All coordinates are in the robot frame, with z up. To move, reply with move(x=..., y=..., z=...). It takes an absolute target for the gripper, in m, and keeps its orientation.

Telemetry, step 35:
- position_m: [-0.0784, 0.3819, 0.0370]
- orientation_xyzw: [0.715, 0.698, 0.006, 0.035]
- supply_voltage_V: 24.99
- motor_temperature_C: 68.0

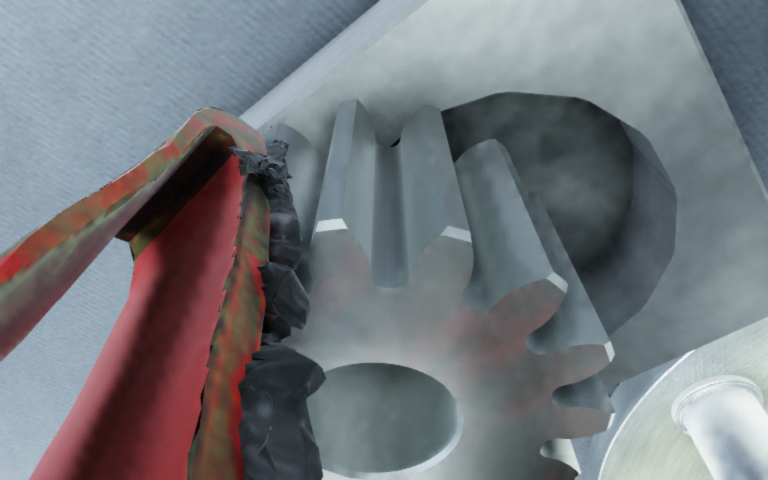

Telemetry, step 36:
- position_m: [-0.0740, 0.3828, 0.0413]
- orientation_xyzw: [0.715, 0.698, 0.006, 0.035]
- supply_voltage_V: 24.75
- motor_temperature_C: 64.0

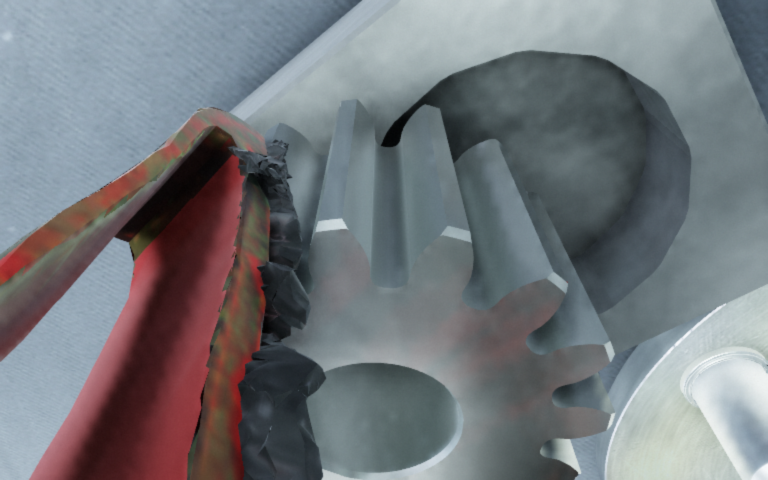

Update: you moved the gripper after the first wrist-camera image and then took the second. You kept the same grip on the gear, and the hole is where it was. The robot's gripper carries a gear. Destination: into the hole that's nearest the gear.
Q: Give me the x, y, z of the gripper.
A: [-0.0740, 0.3828, 0.0413]
